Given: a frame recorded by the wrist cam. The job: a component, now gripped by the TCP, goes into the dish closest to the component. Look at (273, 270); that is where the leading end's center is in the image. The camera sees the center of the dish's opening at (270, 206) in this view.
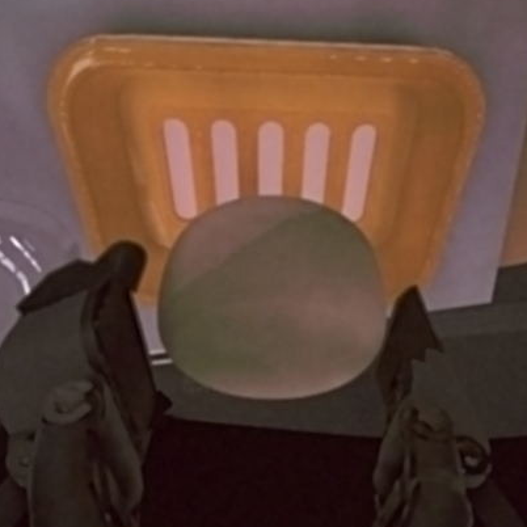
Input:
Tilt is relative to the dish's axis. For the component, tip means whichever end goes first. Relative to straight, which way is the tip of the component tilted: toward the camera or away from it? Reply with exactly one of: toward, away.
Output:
toward

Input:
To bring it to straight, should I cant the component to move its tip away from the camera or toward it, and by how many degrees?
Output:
Tip away from the camera, 13°

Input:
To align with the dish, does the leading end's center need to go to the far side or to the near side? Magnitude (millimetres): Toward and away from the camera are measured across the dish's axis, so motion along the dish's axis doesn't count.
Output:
near side, 15 mm

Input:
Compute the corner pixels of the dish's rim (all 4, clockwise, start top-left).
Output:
(49, 63), (482, 79), (415, 300), (117, 298)

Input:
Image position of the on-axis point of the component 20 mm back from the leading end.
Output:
(272, 320)

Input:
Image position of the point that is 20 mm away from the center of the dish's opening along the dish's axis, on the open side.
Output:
(270, 237)

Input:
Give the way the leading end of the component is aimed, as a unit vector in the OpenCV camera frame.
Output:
[-0.01, -0.79, 0.62]

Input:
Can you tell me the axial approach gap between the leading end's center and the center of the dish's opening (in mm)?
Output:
16 mm

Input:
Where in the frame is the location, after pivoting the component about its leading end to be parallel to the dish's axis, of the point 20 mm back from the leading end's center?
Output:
(274, 310)

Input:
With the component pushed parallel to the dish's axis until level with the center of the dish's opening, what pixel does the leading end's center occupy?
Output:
(273, 244)

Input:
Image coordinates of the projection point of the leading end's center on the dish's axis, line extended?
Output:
(270, 231)
